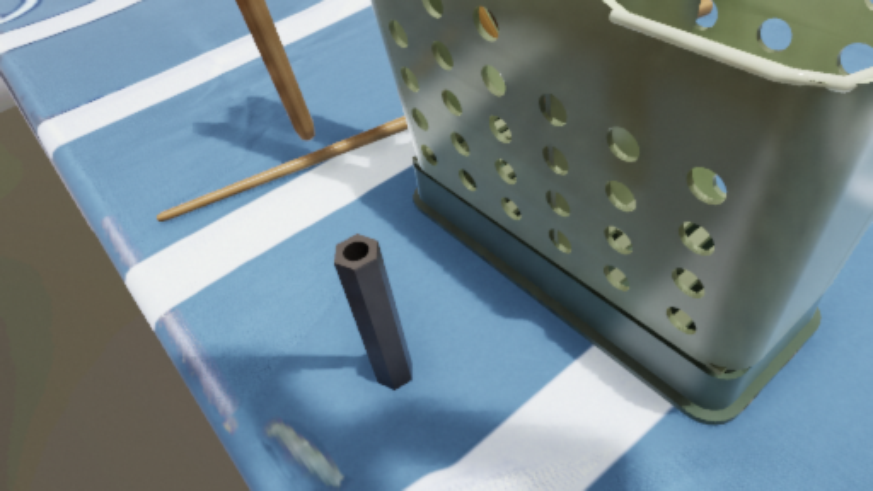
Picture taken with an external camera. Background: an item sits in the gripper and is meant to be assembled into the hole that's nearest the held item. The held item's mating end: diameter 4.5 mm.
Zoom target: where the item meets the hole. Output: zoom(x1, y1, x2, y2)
zoom(60, 0, 490, 430)
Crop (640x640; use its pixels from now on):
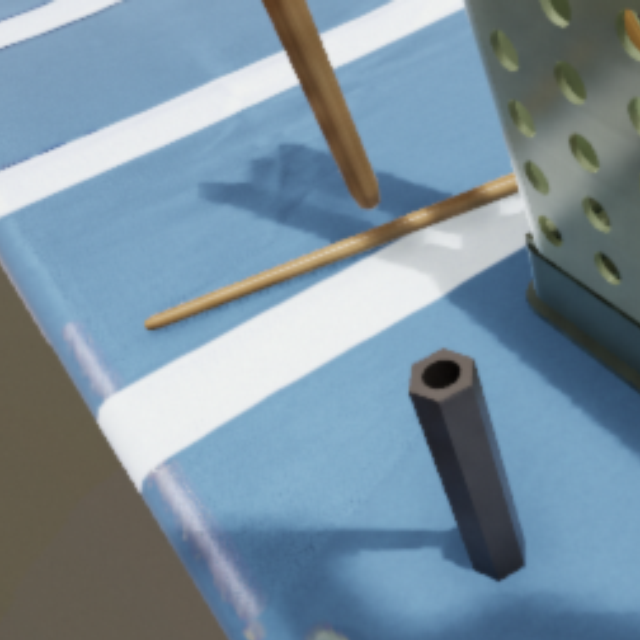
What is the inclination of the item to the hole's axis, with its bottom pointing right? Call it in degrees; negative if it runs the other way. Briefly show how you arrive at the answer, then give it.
Bottom at (371, 205)
20 mm back along its center line: (314, 72)
If it were straight, that would be at (323, 65)
The difference has a component of 11.0 px left
At about 8.78 px/mm, that's 11.0 / 8.78 = 1.3 mm
Its back end leans asin(1.3 / 20) = 4° that way, so its bottom points right
Final answer: 4
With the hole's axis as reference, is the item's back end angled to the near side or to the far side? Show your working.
If it were straight, the item would be seen about 56° from end-on
It's seen about 54° from end-on
Its back end leans 56 - 54 = 2° to the near side, so its bottom points to the far side
Final answer: Near side
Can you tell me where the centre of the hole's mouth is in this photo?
(441, 374)
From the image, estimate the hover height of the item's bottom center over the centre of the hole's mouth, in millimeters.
34.3 mm
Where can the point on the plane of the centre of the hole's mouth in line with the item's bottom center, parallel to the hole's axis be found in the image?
(430, 380)
